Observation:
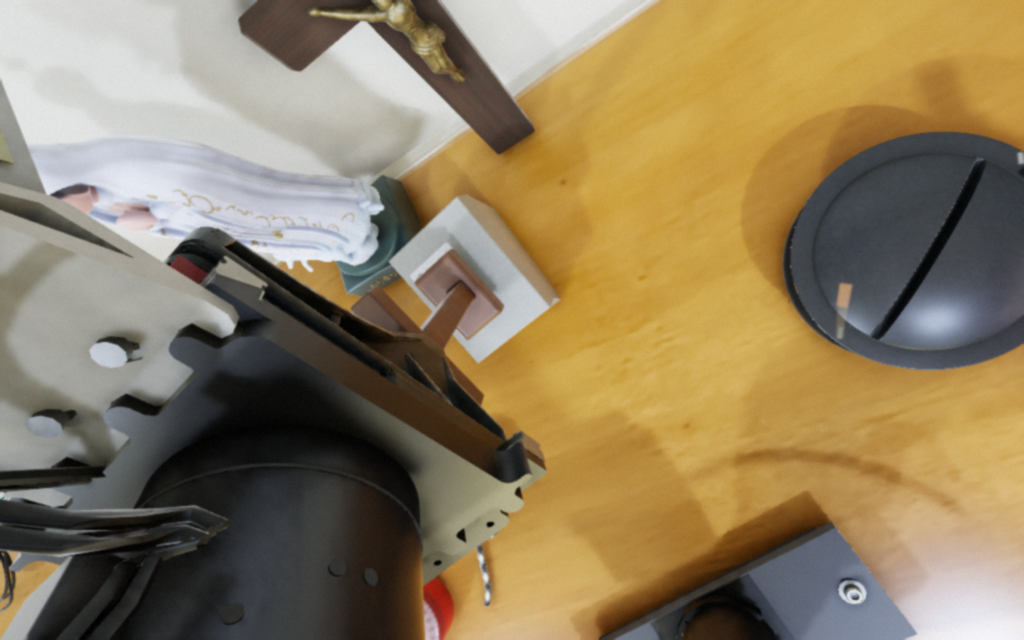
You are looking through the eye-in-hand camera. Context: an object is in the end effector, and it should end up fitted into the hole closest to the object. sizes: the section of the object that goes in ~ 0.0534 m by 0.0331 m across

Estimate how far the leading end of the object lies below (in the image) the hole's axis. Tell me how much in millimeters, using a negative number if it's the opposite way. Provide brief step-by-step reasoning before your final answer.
Leading end at (461, 292), hole at (455, 291)
Gap along the axis ≈ 25.8 mm
Pushed straight in, it lands at (471, 284)
Its miss has a component of 8.5 px toward the top of the picture
Scale that way ≈ 1.32 px/mm
Offset = 8.5 / 1.32 = 6.4 mm
Answer: -6.4
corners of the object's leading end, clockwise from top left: (418, 278), (452, 247), (505, 306), (470, 335)
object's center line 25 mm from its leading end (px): (454, 301)
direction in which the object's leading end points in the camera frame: [0.09, -0.29, 0.95]
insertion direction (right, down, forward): [0.18, -0.29, 0.94]
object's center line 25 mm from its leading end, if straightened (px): (451, 301)
